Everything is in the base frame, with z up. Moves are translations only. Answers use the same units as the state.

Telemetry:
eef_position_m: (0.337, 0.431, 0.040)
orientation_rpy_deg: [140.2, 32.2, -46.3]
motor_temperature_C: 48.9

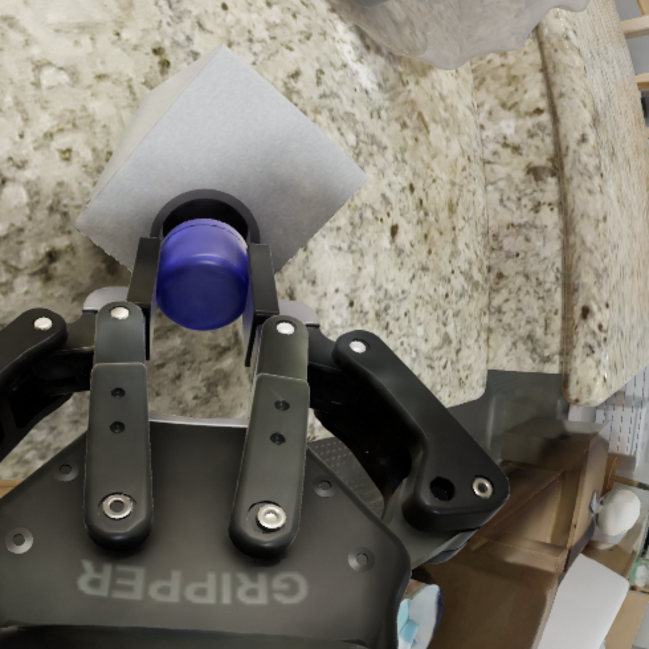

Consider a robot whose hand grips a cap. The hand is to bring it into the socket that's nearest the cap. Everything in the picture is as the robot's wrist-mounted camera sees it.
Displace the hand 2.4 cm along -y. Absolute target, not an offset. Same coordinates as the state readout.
(0.337, 0.407, 0.040)

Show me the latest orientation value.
[140.2, 32.2, -46.3]
